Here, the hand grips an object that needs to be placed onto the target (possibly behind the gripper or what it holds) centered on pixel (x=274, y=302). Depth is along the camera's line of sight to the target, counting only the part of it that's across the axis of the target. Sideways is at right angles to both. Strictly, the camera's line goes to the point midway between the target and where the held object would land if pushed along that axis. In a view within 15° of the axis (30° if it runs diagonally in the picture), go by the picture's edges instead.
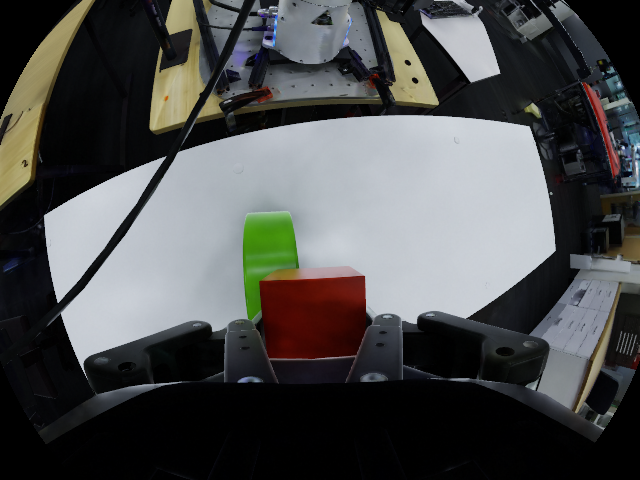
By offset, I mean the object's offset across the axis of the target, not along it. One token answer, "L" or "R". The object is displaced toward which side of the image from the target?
R
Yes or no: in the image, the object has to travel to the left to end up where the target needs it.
Yes
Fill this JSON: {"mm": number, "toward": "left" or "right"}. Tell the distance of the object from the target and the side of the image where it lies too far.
{"mm": 26.0, "toward": "right"}
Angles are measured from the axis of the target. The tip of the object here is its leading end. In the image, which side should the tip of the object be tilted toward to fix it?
Left
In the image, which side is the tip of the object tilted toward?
Right
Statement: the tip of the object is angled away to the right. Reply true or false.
true
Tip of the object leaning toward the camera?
No
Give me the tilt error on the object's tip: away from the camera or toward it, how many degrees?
Away from the camera, 4°
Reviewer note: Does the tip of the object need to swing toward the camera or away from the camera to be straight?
The tip needs to swing 4° toward the camera.
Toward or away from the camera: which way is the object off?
Away from the camera
